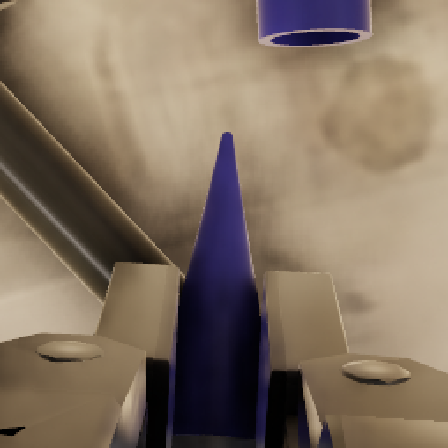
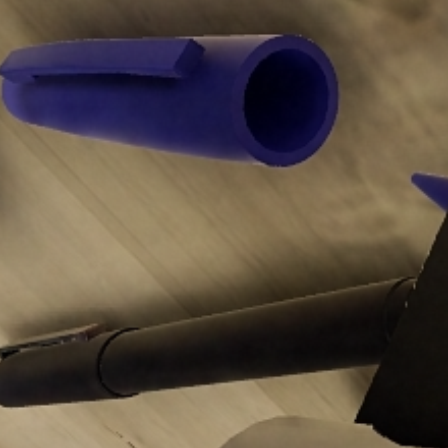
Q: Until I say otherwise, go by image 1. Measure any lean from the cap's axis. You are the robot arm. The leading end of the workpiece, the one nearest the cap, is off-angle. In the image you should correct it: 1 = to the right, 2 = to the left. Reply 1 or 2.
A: 2
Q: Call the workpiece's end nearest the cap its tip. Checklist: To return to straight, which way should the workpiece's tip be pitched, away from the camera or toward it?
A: The tip should be pitched 11° toward the camera.
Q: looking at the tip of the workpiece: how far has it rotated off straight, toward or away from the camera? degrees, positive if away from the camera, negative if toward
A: +11°
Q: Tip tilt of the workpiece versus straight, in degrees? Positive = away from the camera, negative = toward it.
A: +11°
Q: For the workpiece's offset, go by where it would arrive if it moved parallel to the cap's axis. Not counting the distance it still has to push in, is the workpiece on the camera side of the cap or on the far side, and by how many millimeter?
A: On the far side, 0.7 mm.
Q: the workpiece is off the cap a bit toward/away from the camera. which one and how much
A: away, 0.7 mm
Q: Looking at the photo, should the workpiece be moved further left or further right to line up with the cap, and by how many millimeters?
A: Further right, 9.5 mm
